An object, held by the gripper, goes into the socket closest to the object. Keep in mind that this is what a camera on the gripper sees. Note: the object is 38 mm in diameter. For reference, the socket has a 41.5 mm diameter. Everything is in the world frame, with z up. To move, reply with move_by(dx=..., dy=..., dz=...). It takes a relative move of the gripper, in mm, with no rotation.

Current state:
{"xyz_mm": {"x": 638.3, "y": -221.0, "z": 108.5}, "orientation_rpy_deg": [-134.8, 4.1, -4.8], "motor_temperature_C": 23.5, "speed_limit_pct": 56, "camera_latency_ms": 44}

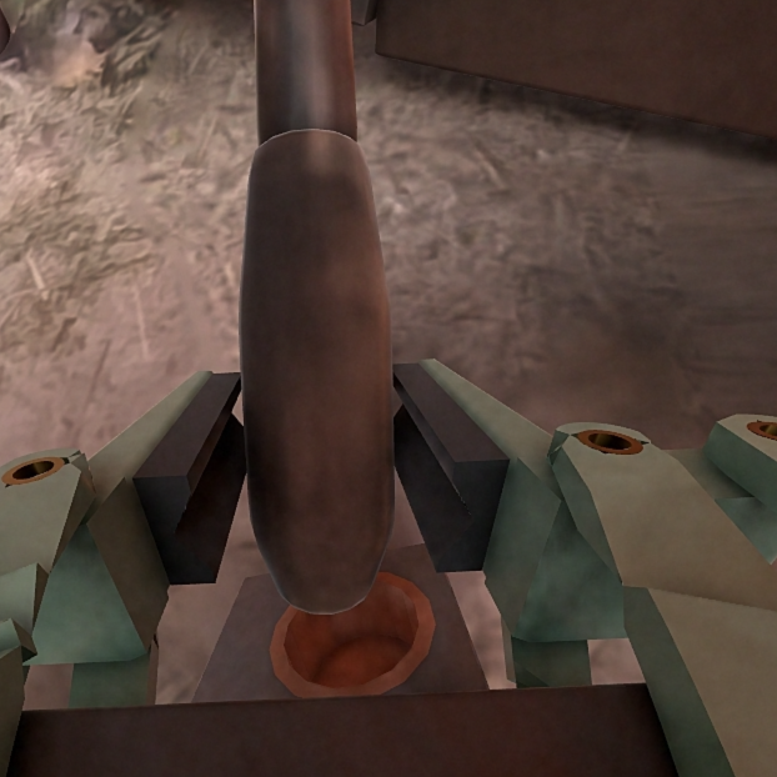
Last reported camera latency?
44 ms

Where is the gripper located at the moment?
{"x": 638.3, "y": -221.0, "z": 108.5}

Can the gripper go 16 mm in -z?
move_by(dx=0.0, dy=0.0, dz=-16.0)
